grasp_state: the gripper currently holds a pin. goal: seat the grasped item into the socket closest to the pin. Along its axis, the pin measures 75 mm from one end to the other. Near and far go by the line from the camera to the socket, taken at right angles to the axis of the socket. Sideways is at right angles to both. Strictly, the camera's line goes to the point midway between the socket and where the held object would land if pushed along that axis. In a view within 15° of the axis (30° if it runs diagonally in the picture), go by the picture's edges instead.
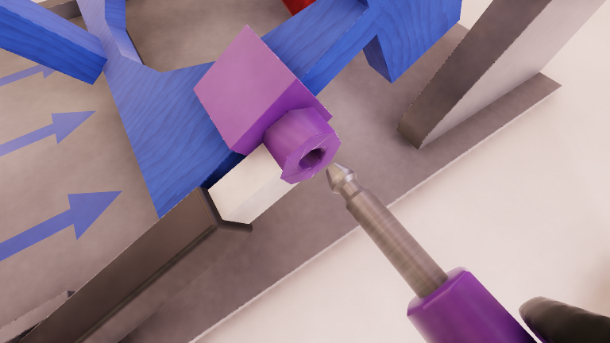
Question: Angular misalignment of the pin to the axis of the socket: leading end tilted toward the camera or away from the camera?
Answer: away

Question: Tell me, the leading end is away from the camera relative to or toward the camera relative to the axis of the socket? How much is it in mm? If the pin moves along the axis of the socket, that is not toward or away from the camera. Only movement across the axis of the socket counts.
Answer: toward, 5 mm

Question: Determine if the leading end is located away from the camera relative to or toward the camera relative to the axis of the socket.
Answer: toward

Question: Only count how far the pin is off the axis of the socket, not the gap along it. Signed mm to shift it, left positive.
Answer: 3 mm

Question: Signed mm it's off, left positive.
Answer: -3 mm
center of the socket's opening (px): [311, 159]
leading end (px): [331, 167]
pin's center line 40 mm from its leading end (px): [442, 298]
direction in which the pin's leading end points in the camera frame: [-0.56, -0.71, 0.43]
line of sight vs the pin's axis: 68°

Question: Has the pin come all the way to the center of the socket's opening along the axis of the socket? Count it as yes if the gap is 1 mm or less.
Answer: no
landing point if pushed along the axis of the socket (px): [314, 147]
